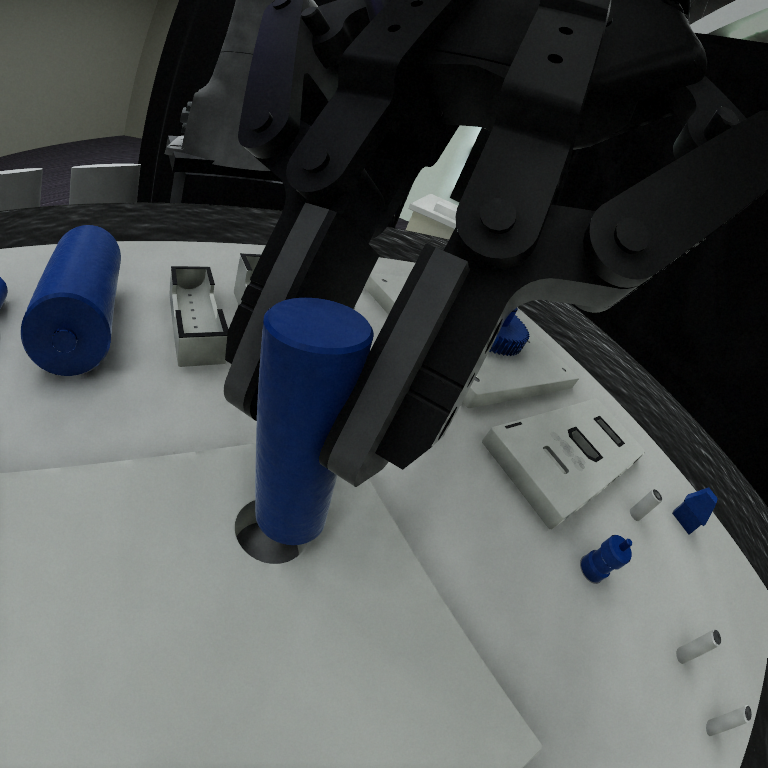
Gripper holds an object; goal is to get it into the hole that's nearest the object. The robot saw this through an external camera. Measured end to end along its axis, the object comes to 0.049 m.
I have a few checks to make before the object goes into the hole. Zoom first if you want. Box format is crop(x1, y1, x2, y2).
crop(170, 280, 490, 600)
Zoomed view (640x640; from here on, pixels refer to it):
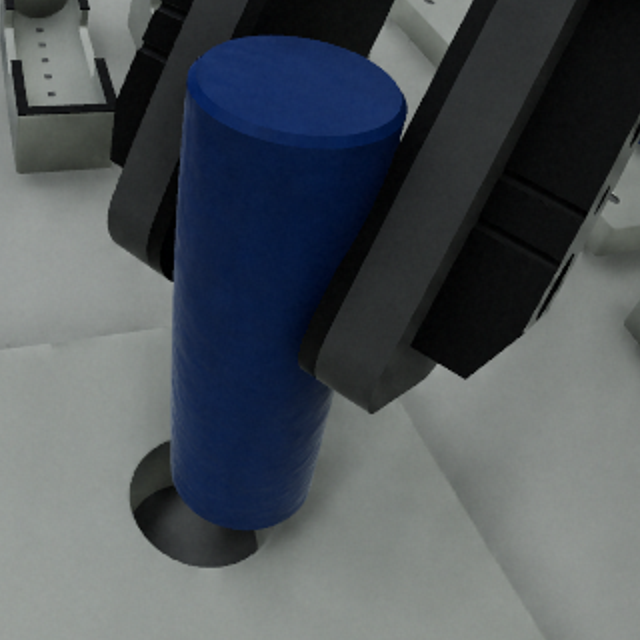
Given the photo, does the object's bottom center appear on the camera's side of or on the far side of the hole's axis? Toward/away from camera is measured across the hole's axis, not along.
Far side
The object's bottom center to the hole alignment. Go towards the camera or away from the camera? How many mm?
Towards, 2.8 mm
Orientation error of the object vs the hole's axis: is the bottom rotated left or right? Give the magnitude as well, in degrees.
Right, 6°
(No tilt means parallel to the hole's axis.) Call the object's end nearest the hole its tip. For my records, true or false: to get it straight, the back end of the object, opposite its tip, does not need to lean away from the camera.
True
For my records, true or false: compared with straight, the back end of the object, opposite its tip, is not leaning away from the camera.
False
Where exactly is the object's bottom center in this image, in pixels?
(241, 471)
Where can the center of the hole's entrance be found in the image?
(204, 498)
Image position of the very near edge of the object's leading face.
(224, 530)
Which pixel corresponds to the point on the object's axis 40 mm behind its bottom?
(282, 179)
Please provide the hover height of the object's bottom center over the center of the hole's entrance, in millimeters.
3.8 mm
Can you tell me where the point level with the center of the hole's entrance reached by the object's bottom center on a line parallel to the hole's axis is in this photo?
(236, 487)
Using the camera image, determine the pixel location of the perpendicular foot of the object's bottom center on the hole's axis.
(208, 483)
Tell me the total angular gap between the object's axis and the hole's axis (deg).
7°
